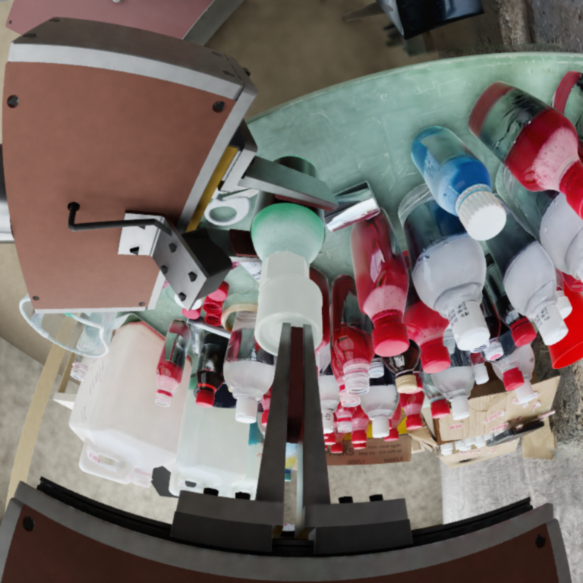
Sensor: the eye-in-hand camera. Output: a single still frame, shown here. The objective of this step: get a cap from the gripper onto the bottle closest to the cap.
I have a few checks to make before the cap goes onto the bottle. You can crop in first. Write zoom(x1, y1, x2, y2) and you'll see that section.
zoom(220, 230, 350, 360)
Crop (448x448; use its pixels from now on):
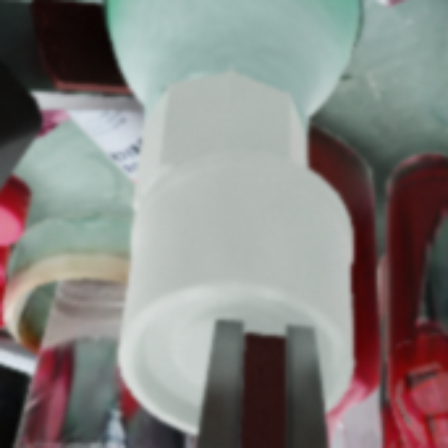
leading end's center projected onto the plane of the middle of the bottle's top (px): [243, 206]
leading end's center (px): [242, 234]

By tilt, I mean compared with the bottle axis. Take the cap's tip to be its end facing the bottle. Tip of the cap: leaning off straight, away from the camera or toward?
Away

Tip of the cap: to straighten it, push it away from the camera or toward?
Toward
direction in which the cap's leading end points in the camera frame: [0.03, -0.62, 0.78]
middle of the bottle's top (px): [220, 213]
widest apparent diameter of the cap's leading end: 218 px
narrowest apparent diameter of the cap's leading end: 167 px
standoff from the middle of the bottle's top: 0.53 cm
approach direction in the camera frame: [0.03, -0.77, 0.64]

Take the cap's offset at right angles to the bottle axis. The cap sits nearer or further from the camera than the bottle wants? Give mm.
Nearer, 1.9 mm.

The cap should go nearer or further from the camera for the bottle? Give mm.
Further, 1.9 mm.
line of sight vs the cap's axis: 40°
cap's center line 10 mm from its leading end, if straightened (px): [240, 292]
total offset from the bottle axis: 0.39 cm
